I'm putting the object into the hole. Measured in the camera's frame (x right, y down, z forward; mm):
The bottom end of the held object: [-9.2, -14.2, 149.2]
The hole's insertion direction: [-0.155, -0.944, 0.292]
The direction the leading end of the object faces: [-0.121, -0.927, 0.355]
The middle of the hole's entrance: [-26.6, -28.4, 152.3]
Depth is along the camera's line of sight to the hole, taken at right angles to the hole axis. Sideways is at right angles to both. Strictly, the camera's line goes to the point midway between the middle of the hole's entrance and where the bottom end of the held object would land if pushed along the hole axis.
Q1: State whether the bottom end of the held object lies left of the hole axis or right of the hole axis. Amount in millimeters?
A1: Right, 15.0 mm
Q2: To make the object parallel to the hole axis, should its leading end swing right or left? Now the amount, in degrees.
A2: Left, 2 degrees
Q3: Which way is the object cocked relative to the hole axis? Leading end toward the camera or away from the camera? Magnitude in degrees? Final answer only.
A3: Away, 4 degrees
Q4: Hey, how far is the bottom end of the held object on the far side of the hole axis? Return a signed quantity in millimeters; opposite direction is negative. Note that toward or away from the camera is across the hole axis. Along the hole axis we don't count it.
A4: 0.5
